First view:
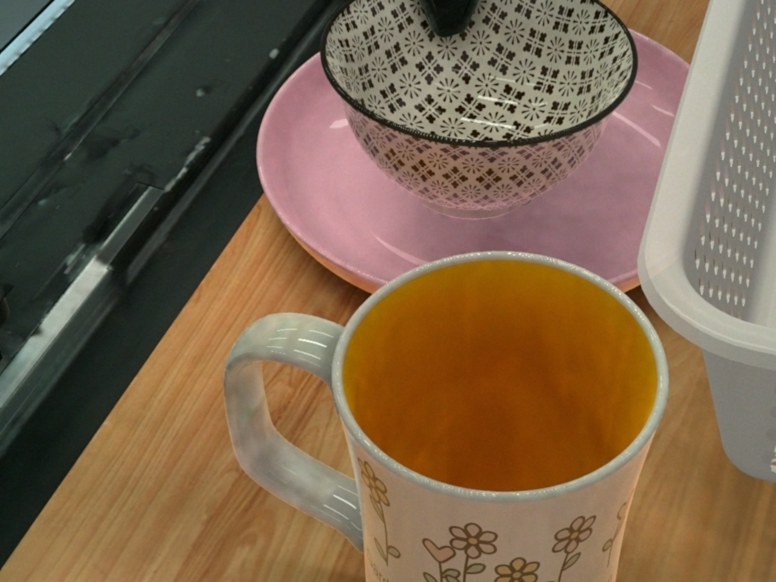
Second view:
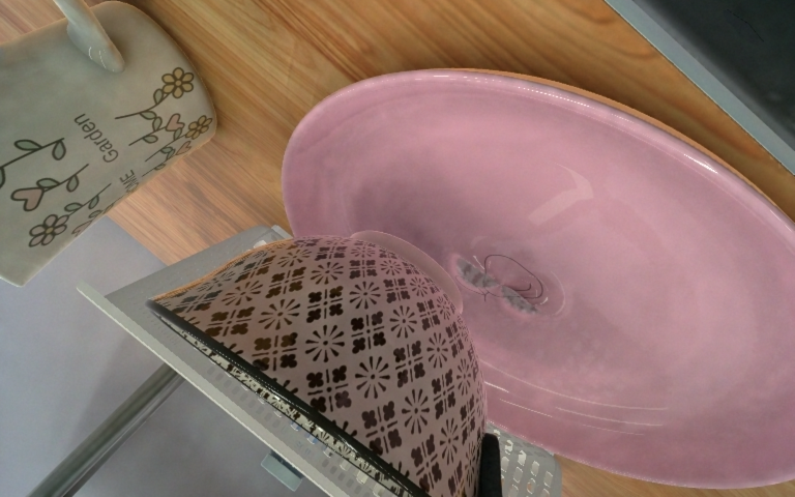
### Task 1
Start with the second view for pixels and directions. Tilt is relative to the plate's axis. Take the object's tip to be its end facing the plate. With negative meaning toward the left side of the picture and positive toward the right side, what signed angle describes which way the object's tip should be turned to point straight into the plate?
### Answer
+2.1°

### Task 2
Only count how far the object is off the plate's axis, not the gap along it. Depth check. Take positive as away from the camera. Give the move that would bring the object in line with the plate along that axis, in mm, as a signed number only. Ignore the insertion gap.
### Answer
+6.6

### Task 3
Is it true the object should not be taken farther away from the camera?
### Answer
No

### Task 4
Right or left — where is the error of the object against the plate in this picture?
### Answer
Left

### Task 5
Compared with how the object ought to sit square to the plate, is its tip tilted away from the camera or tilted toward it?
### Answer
Toward it
